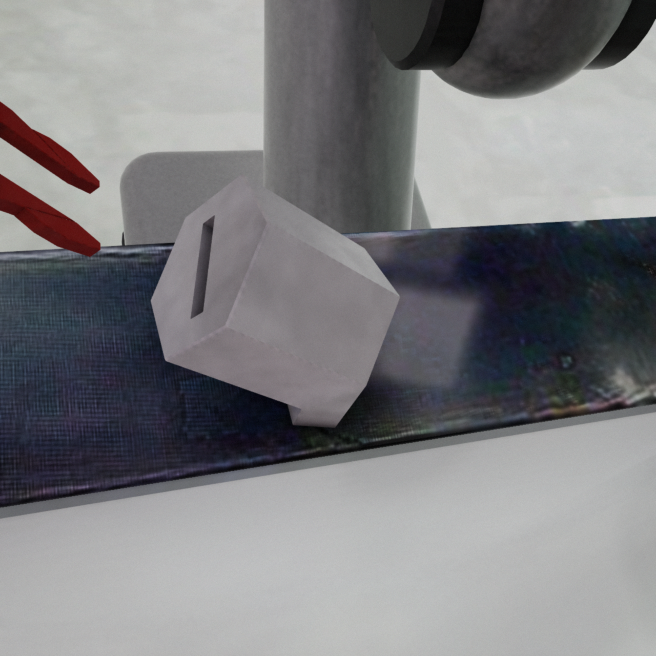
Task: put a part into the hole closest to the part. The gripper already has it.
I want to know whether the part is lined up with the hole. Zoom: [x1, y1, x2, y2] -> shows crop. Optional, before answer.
[0, 30, 340, 370]
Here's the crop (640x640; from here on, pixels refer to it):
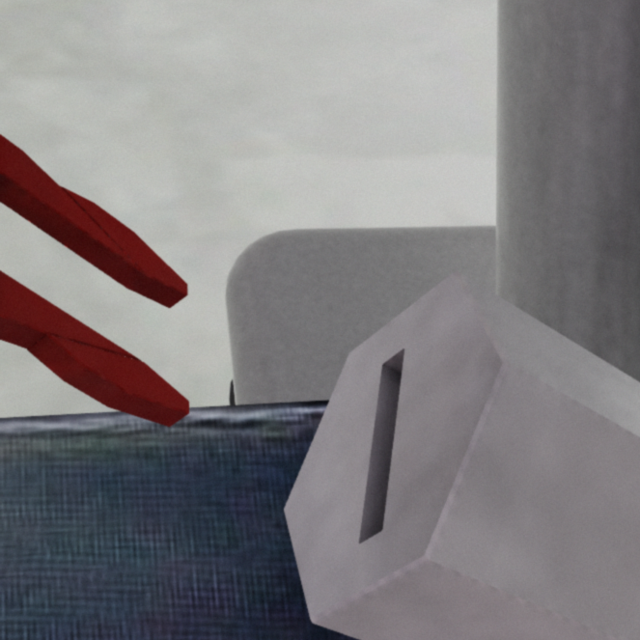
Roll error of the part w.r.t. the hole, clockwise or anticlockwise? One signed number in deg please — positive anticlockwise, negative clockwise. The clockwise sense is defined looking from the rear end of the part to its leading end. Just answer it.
15
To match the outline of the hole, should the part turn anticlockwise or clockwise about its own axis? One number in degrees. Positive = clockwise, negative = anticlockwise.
15
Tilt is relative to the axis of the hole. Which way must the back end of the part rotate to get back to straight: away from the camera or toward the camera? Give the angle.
Away from the camera, 12°
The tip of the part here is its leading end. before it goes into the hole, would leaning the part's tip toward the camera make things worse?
no
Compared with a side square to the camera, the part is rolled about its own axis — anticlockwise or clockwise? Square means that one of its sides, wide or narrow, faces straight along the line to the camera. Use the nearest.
clockwise
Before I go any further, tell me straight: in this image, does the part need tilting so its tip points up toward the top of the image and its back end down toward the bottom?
Yes
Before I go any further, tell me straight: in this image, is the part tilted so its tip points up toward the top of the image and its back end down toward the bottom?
No
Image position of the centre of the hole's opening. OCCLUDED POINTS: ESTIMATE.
[382, 443]
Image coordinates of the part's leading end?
[179, 353]
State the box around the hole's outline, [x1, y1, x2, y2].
[358, 347, 404, 544]
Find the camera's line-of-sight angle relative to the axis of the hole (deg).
64°
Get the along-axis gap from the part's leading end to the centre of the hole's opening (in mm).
31 mm
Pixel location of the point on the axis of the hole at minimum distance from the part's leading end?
[181, 347]
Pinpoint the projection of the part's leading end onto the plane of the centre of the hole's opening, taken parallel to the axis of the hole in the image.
[380, 448]
